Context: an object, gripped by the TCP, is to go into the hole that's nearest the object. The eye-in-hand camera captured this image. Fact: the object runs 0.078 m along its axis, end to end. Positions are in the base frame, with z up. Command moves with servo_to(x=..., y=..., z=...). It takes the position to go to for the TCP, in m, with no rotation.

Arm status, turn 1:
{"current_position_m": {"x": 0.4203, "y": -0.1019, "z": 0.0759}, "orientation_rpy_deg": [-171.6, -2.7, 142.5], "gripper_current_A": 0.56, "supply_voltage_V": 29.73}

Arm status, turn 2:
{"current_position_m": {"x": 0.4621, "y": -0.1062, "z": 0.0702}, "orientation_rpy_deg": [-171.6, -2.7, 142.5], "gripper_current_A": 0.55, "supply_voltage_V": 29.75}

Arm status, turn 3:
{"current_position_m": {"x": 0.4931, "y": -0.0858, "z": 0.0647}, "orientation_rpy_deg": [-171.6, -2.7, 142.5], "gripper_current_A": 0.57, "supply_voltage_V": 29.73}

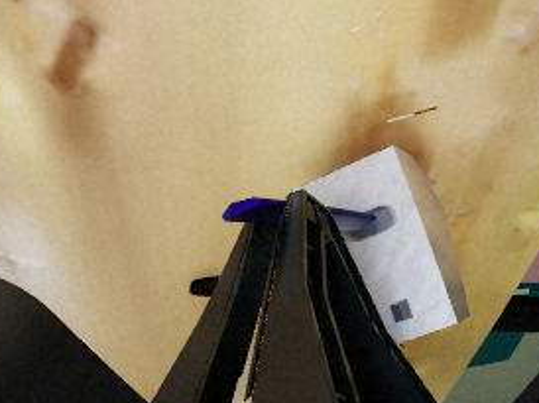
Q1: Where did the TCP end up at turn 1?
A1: {"x": 0.4203, "y": -0.1019, "z": 0.0759}

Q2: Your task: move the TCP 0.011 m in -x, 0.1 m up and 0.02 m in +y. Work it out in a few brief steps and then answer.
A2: Now at {"x": 0.4931, "y": -0.0858, "z": 0.0647}
Move by {"x": -0.0110, "y": 0.0200, "z": 0.1000}
x: 0.4931 - 0.0110 = 0.4821
y: -0.0858 + 0.0200 = -0.0658
z: 0.0647 + 0.1000 = 0.1647
Final answer: servo_to(x=0.4821, y=-0.0658, z=0.1647)
